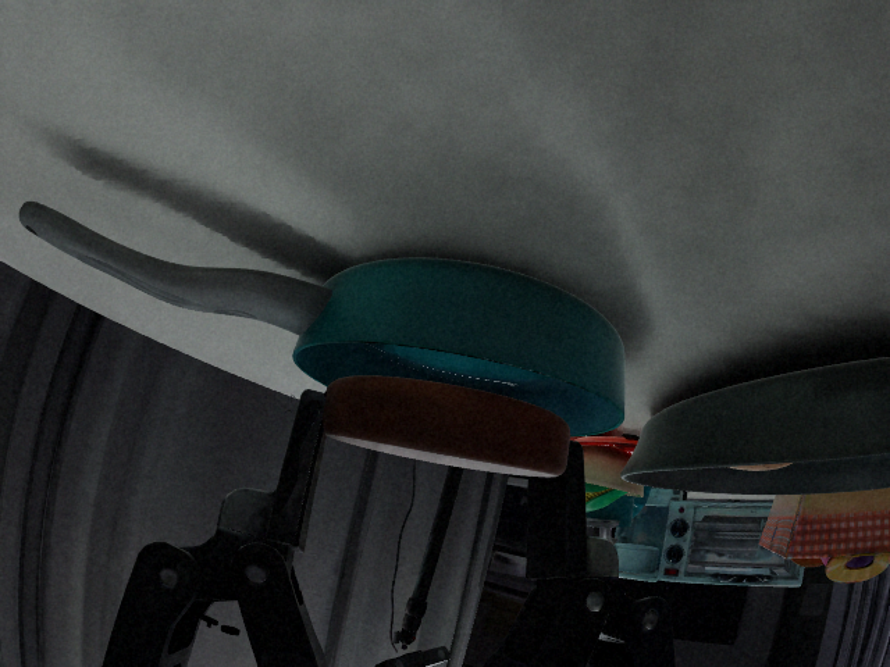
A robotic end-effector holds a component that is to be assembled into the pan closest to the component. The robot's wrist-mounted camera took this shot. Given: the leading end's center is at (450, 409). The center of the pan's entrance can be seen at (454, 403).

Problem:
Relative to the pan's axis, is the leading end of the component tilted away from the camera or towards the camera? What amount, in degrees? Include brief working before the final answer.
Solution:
If it were straight, the component would be seen about 80° from end-on
It's seen about 81° from end-on
Its rear end leans 81 - 80 = 1° away from the camera, so its leading end points towards the camera
So: 1° towards
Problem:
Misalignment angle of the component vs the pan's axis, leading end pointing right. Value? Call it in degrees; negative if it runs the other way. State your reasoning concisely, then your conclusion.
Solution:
Leading end at (450, 409)
10 mm back along its center line: (443, 447)
If it were straight, that would be at (443, 446)
The difference has a component of 0.8 px right
At about 3.88 px/mm, that's 0.8 / 3.88 = 0.2 mm
Its rear end leans asin(0.2 / 10) = 1° that way, so its leading end points left
So: -1
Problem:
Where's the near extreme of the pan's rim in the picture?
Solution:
(464, 356)
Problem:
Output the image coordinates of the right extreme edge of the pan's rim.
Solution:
(606, 430)
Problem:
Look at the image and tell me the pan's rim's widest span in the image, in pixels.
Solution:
328
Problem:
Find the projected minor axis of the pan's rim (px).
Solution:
69
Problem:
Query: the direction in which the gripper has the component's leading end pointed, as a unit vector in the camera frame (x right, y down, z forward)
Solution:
[0.18, -0.93, 0.34]
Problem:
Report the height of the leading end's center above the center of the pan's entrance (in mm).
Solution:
8.1
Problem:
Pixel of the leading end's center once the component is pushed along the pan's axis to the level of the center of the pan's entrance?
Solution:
(456, 380)
